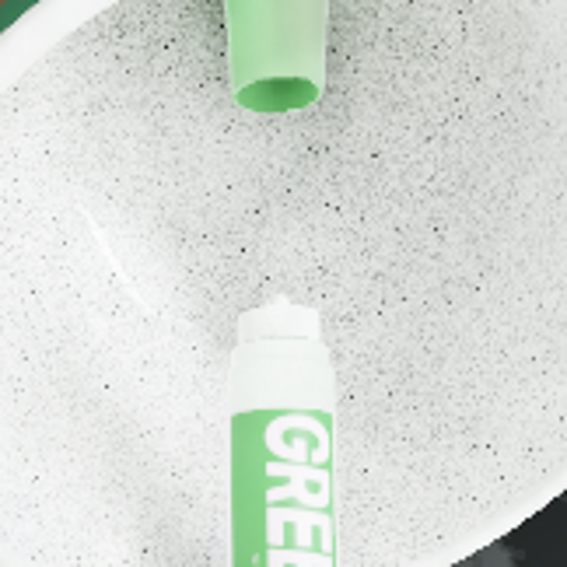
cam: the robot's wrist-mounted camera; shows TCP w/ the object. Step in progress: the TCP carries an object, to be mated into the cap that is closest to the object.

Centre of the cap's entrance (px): (277, 95)
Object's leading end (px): (278, 295)
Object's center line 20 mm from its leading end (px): (279, 412)
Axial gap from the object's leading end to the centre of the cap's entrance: 35.6 mm
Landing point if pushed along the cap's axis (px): (277, 83)
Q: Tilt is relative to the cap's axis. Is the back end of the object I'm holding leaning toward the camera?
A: Yes.
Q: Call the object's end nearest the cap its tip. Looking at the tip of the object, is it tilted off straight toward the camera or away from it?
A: Away
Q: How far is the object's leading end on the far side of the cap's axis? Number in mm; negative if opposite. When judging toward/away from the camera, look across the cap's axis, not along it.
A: -4.8
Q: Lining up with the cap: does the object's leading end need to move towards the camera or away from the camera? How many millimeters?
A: 4.8 mm away
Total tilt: 5°
